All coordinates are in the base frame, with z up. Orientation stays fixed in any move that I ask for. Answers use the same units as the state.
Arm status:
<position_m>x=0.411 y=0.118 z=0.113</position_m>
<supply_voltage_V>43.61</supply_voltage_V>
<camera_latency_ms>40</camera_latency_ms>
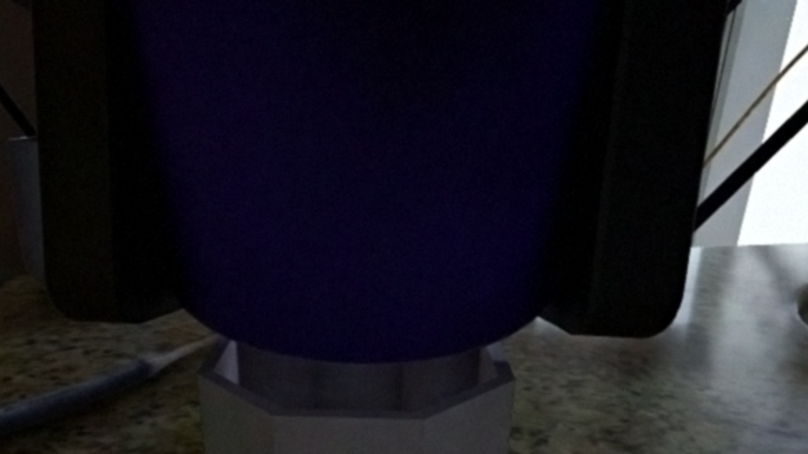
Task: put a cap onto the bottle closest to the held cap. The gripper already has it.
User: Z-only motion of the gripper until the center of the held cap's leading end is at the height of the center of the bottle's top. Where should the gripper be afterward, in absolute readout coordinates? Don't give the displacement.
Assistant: x=0.411 y=0.118 z=0.106
